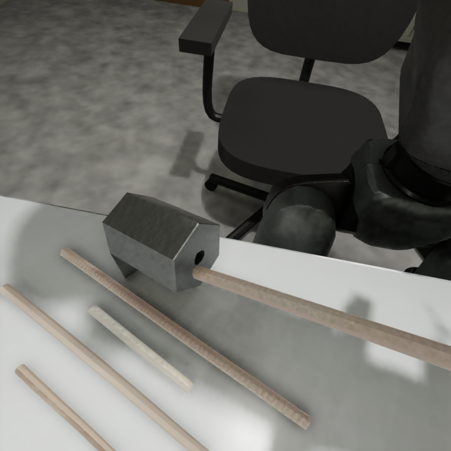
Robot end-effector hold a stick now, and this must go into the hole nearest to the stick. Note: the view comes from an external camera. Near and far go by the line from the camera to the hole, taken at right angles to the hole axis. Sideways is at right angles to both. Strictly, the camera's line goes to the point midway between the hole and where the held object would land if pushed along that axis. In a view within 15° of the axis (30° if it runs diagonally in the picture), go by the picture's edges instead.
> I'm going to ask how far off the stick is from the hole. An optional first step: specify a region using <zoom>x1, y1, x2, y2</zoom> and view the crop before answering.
<zoom>150, 220, 250, 320</zoom>
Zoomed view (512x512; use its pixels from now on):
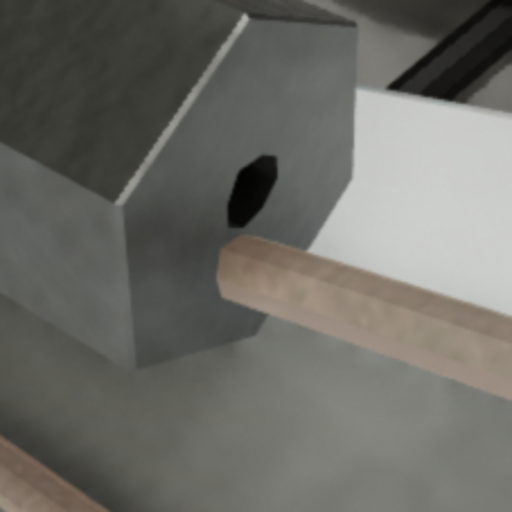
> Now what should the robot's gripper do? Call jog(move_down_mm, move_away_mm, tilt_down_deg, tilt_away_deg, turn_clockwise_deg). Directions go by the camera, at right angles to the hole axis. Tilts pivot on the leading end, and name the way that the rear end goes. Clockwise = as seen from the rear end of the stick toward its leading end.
jog(-7.6, 1.5, 8, 12, 0)
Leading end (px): (237, 266)
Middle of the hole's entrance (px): (252, 190)
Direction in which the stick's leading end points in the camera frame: [-0.80, -0.14, 0.59]
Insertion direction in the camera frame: [-0.83, -0.34, 0.45]
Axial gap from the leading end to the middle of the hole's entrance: 3.4 mm
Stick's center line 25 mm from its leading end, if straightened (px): (445, 377)
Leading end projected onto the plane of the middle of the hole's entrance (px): (211, 252)
